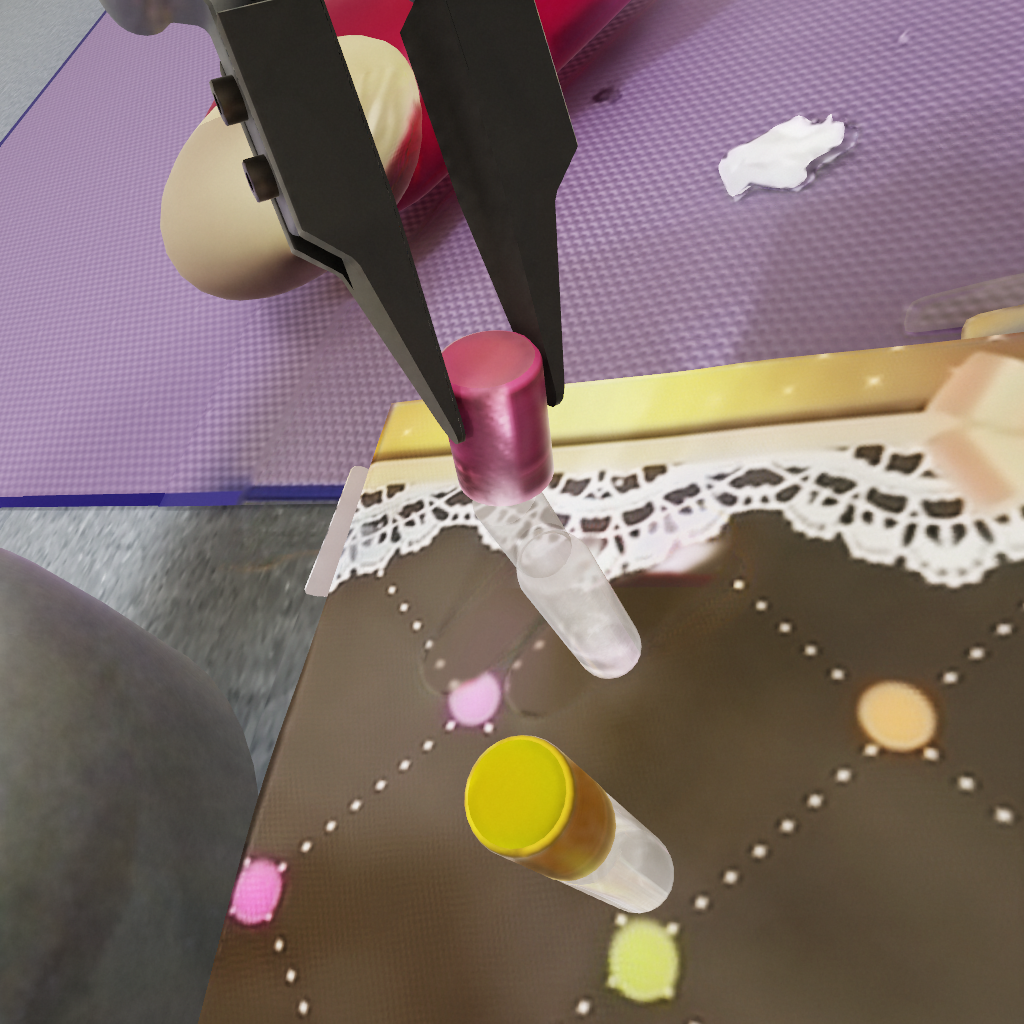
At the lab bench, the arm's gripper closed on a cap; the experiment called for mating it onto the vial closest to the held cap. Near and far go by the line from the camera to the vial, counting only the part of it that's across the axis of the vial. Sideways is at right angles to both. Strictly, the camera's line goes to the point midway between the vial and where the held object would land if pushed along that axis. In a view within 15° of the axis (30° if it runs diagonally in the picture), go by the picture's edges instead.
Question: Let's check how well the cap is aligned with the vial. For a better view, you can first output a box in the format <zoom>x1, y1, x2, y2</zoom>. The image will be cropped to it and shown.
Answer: <zoom>350, 280, 630, 560</zoom>
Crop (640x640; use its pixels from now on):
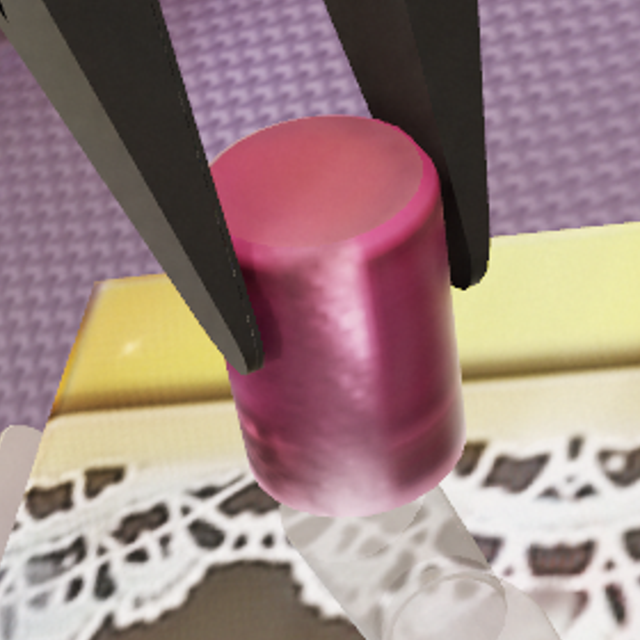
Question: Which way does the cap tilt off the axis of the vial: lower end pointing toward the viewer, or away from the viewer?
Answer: toward
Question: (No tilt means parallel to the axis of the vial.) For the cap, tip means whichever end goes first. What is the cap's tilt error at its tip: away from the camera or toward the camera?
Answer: The tip is off by 4° toward the camera.
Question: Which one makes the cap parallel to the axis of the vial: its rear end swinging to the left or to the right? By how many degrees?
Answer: left, 18°
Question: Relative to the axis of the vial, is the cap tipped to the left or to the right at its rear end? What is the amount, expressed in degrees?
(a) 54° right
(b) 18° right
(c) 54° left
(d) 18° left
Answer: b
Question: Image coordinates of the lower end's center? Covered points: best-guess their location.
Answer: (356,438)
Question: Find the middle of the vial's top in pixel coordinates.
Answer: (352,493)
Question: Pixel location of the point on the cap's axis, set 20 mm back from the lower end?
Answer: (319,223)
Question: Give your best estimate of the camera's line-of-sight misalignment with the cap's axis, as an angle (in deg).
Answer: 48°
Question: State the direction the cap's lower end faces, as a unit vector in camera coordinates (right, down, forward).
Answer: [0.12, 0.70, 0.71]
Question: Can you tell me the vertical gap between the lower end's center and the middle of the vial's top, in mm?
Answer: 6.3 mm
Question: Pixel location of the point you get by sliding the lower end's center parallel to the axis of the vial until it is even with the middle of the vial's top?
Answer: (385,482)
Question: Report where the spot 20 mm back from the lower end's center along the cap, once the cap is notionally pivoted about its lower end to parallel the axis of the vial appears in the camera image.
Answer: (247,275)
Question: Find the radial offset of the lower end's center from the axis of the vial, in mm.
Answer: 2.8 mm
